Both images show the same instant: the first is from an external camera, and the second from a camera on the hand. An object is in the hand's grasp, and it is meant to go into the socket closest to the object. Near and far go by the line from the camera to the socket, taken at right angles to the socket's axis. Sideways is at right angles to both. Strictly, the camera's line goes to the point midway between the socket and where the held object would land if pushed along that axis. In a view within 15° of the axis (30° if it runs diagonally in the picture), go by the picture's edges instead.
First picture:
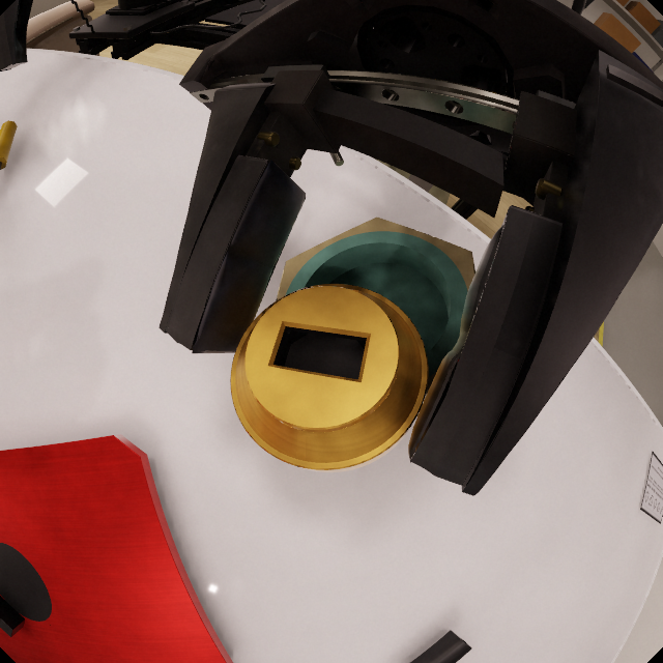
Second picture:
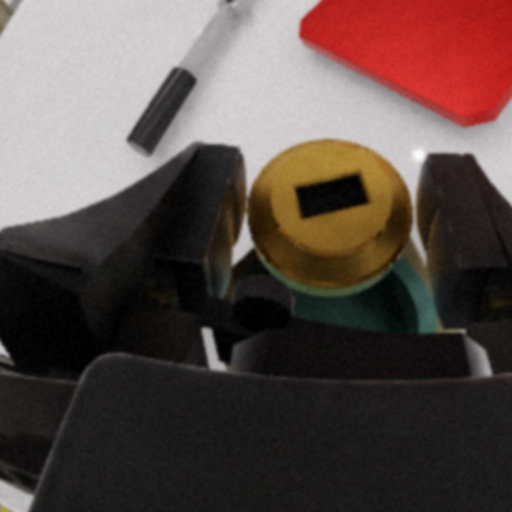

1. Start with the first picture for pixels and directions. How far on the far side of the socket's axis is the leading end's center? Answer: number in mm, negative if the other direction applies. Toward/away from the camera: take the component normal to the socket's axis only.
-20.1
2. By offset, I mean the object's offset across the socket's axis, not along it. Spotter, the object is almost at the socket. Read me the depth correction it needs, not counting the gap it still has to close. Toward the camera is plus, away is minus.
-20.1 mm
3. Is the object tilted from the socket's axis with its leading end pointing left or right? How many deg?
left, 7.2°
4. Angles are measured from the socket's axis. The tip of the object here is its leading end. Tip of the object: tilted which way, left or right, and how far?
7.2° to the left
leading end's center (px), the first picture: [330, 380]
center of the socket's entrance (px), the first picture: [371, 300]
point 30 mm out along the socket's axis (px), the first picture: [349, 224]
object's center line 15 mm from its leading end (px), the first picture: [320, 354]
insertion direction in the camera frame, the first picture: [0.25, 0.45, 0.85]
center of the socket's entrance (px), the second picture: [336, 321]
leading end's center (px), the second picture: [329, 221]
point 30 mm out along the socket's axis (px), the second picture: [360, 285]
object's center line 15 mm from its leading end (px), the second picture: [331, 198]
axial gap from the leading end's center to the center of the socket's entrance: 6.6 mm
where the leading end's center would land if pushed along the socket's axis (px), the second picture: [325, 231]
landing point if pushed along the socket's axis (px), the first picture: [337, 388]
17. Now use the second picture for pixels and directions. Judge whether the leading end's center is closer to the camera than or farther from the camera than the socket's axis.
farther
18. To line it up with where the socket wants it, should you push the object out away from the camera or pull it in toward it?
Pull in
